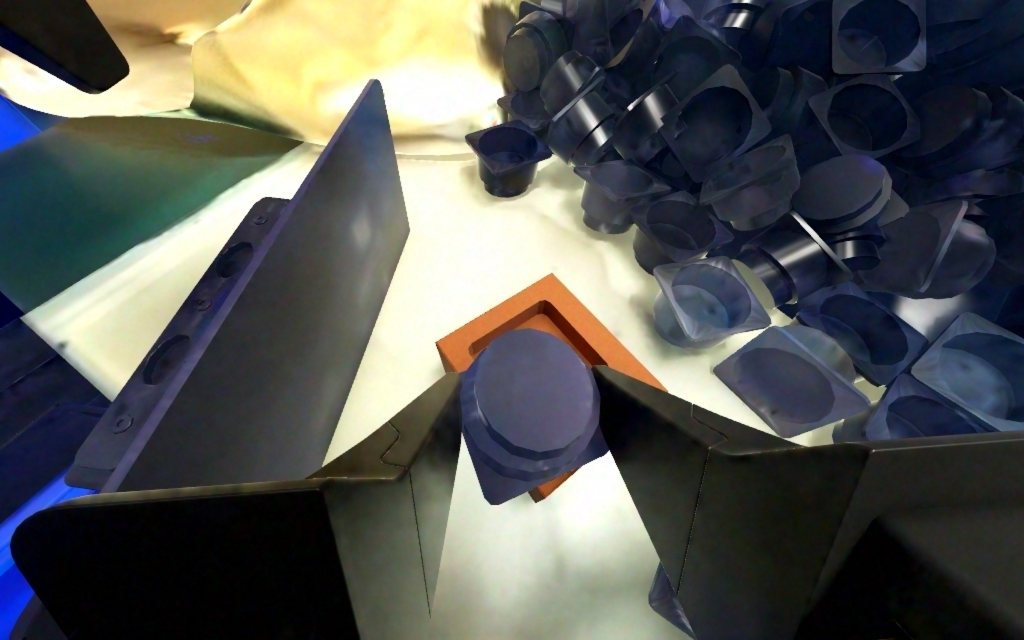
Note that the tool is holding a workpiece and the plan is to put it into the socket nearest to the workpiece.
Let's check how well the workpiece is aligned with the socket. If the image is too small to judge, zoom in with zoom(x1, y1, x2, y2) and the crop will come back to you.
zoom(230, 20, 850, 640)
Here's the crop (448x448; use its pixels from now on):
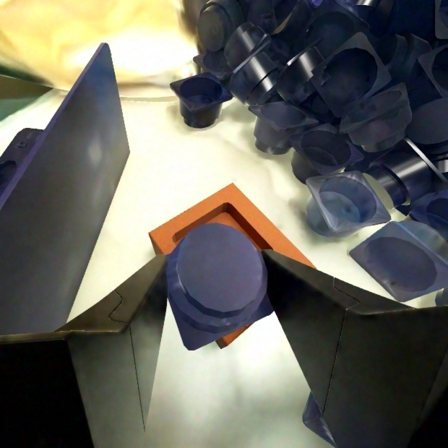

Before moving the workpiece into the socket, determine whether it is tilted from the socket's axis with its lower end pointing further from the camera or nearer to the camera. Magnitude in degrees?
Nearer, 1°

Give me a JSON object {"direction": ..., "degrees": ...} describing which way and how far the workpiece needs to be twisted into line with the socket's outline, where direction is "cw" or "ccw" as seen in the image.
{"direction": "ccw", "degrees": 14}

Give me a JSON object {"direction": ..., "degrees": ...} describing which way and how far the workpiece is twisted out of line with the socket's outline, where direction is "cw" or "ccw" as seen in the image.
{"direction": "cw", "degrees": 14}

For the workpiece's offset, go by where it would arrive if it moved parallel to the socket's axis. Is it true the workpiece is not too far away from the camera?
Yes

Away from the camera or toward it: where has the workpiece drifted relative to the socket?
Toward it

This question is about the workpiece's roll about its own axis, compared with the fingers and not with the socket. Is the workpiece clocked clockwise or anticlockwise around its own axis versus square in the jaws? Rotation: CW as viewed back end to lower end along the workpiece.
Anticlockwise

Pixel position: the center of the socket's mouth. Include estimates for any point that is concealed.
(222, 244)

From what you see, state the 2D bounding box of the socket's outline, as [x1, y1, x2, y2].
[169, 200, 277, 299]

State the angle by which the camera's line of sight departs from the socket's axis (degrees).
25°

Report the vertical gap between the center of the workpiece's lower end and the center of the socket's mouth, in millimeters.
14.9 mm

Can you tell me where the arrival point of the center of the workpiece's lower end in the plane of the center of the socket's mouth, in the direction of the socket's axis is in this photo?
(211, 292)
